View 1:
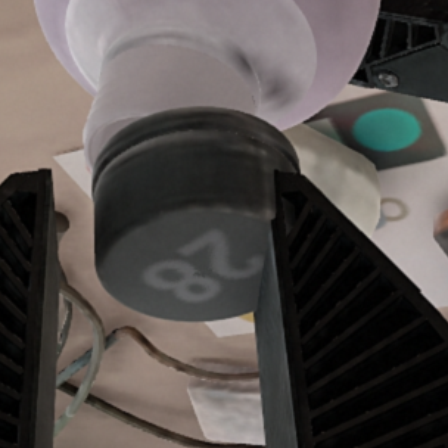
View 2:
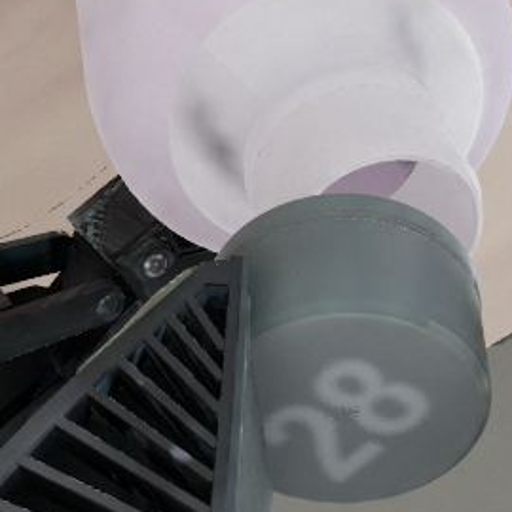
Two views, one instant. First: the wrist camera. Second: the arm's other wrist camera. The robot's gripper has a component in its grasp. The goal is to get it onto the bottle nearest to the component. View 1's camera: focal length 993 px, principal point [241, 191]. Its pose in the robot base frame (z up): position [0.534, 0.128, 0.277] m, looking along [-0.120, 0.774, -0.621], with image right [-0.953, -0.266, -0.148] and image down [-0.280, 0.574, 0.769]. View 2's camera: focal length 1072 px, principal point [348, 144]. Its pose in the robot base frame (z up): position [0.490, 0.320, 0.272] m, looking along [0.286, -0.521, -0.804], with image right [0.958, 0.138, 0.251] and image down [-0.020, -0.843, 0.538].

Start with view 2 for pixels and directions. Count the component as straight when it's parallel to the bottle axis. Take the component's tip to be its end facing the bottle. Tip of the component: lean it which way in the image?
Left
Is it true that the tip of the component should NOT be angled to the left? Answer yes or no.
no
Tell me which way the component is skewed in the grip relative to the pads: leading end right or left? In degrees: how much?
0 deg
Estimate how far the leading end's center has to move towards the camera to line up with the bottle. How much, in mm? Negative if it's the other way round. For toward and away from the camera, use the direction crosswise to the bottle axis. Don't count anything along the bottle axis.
2.3
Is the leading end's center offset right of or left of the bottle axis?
Left
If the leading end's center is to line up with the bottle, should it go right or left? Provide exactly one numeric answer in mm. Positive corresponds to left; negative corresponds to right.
-7.0
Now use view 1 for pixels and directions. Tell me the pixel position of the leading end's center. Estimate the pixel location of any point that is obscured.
[196, 174]
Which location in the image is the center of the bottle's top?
[160, 165]
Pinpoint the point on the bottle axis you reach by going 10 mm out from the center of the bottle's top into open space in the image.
[146, 216]
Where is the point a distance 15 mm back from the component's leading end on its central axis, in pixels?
[201, 258]
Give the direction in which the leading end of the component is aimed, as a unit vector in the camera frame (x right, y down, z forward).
[-0.08, -0.79, 0.61]
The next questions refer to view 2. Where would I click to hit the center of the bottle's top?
[384, 239]
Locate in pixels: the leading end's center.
[342, 298]
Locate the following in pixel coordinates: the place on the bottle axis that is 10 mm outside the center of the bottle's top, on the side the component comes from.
[410, 296]
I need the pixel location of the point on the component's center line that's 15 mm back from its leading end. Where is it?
[345, 400]
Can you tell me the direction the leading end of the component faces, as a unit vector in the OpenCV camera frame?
[-0.03, -0.57, 0.82]
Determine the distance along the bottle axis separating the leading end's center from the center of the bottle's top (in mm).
3.9 mm
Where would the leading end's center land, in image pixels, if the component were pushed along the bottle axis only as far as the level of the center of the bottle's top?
[333, 276]
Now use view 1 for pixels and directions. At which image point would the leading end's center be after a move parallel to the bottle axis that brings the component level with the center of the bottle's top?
[201, 155]
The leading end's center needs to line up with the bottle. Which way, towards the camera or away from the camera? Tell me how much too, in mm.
Away, 4.7 mm
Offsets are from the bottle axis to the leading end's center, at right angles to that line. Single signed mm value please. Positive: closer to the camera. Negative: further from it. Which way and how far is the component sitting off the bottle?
4.7
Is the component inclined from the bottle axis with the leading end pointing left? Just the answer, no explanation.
Yes
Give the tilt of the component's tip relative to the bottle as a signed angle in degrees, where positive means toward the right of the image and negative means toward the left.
-13°
